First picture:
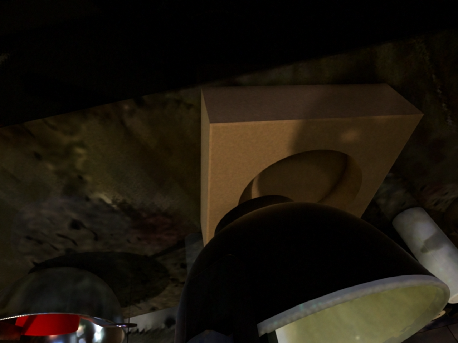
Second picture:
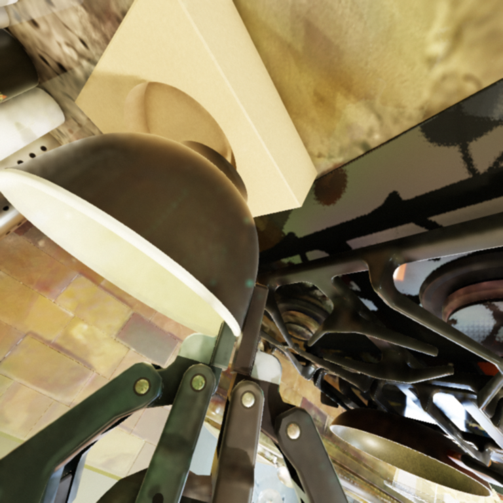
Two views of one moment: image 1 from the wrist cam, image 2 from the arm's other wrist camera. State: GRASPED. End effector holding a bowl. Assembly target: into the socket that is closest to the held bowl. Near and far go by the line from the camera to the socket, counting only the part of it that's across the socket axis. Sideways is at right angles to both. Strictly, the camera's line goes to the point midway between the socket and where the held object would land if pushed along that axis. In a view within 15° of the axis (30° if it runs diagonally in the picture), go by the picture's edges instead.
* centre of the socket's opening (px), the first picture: (300, 199)
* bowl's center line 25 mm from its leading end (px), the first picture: (274, 265)
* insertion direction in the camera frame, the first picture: [-0.18, -0.68, 0.71]
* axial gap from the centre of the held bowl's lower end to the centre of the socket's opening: 30 mm

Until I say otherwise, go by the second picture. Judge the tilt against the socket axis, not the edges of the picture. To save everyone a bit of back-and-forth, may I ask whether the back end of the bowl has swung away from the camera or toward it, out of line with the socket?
Away

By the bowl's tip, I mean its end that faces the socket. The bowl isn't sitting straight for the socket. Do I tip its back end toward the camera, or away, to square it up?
Toward
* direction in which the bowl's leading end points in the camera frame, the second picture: [0.46, -0.76, 0.45]
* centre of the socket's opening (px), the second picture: (179, 153)
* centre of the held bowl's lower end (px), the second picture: (208, 181)
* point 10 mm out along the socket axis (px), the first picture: (305, 210)
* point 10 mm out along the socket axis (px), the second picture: (171, 161)
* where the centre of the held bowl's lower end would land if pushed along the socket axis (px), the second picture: (232, 153)

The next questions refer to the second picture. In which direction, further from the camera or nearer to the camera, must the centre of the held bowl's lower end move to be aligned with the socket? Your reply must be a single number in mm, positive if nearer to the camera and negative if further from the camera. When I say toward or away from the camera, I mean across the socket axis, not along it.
-37
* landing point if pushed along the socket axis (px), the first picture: (246, 189)
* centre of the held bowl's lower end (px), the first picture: (257, 227)

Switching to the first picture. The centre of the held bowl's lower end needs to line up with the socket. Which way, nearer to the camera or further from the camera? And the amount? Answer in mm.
31 mm further

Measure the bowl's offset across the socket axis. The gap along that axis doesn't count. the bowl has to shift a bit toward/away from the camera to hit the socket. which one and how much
away, 31 mm
